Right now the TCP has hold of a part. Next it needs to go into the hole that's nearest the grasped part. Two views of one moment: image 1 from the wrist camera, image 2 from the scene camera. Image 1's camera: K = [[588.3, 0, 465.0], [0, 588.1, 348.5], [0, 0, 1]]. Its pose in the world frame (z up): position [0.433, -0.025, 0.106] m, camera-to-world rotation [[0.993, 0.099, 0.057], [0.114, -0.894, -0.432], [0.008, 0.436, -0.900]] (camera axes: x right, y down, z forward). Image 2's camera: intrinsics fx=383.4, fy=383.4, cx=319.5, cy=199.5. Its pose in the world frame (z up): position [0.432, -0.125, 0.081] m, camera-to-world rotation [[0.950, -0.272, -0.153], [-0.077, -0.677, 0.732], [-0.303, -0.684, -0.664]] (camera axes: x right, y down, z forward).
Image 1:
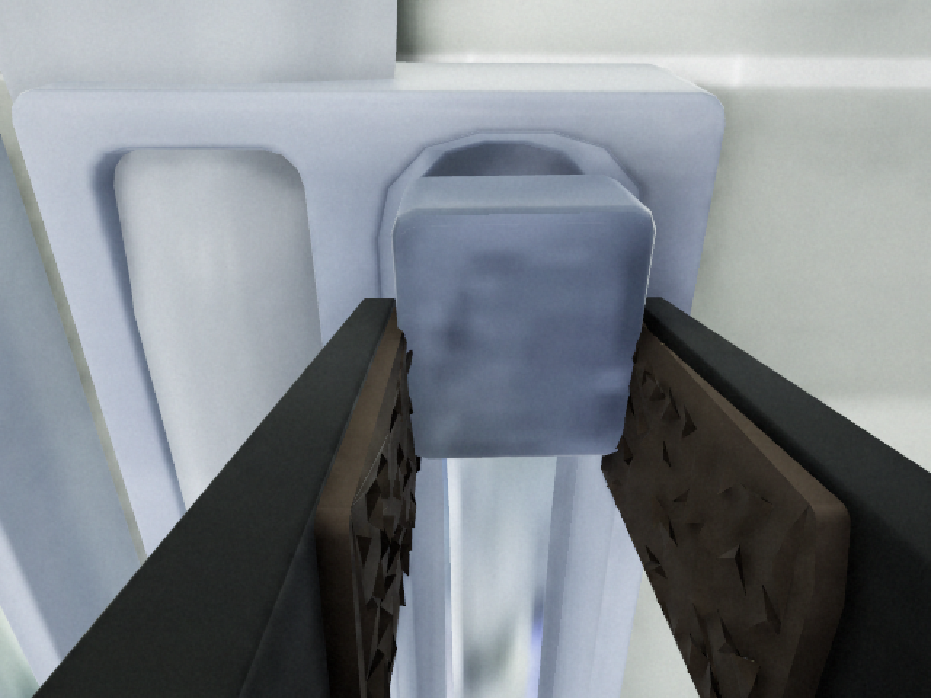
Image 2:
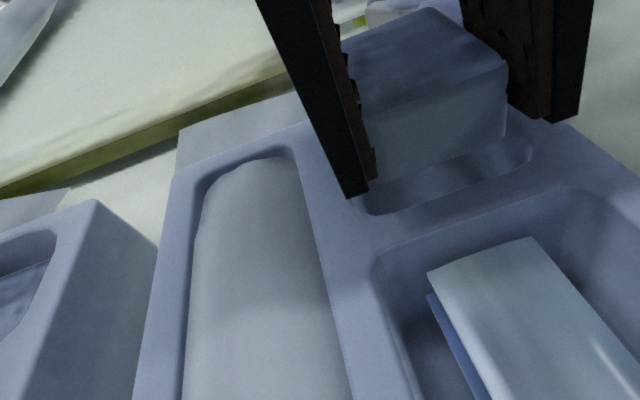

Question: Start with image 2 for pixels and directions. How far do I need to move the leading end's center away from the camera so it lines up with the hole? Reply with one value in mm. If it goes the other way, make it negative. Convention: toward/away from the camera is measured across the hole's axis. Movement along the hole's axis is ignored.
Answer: -1.3

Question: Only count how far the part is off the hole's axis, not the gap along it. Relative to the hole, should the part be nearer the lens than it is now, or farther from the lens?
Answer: Nearer

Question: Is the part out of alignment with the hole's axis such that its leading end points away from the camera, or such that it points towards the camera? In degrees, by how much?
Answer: 2° away

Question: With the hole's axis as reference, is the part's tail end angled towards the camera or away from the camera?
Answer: towards

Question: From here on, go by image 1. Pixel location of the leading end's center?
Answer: (508, 290)

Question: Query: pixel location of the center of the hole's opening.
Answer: (510, 291)

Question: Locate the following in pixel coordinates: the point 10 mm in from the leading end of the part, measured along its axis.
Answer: (514, 322)

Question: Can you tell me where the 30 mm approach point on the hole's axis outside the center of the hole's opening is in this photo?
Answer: (533, 397)

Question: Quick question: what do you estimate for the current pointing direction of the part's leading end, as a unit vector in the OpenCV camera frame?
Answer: [-0.02, -0.48, 0.88]

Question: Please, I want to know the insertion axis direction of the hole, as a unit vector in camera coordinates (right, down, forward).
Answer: [-0.01, -0.44, 0.90]

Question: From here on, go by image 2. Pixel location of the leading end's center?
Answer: (410, 124)

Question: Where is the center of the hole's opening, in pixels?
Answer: (418, 139)

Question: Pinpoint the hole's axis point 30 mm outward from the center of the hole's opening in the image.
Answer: (395, 3)

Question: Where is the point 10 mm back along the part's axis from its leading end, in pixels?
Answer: (404, 86)

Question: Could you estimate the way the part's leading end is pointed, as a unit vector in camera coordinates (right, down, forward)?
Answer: [0.29, 0.66, 0.70]

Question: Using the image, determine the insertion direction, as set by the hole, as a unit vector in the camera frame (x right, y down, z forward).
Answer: [0.30, 0.68, 0.66]

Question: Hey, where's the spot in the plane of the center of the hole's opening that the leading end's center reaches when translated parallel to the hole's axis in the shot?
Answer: (413, 137)

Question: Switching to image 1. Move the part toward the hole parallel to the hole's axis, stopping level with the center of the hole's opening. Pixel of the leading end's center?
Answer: (506, 282)
